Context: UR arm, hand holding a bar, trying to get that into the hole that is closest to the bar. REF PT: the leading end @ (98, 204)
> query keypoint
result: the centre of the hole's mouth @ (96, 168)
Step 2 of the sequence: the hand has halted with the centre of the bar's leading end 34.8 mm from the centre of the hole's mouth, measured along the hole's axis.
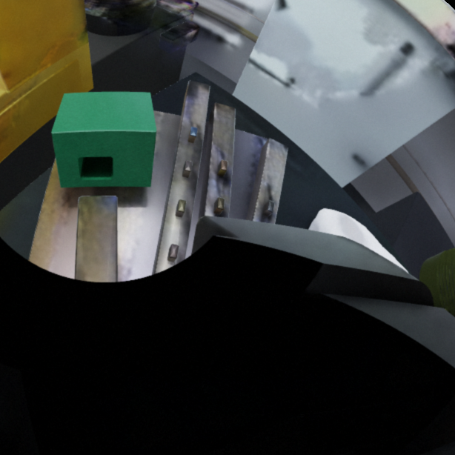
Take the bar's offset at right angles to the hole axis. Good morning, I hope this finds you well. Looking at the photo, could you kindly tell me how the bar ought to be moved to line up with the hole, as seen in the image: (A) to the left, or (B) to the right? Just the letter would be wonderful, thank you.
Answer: A
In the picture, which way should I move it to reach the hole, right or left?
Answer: left
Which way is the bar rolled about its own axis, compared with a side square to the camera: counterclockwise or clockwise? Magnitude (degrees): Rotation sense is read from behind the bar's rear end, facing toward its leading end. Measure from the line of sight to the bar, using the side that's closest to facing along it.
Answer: Counterclockwise, 3°
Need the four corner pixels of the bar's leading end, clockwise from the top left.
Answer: (78, 195), (117, 194), (117, 212), (81, 213)
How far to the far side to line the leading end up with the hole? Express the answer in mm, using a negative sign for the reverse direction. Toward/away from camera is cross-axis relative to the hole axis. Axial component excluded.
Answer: +4.6
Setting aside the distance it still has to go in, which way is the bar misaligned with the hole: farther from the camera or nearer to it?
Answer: Nearer
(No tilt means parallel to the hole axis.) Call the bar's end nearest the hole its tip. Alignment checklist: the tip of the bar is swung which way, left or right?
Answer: left
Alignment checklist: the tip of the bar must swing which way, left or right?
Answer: right
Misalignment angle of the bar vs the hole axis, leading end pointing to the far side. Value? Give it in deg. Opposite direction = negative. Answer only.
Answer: -11
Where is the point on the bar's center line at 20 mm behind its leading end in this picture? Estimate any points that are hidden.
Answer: (97, 239)
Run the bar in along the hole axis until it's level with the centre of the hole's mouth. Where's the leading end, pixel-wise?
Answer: (101, 162)
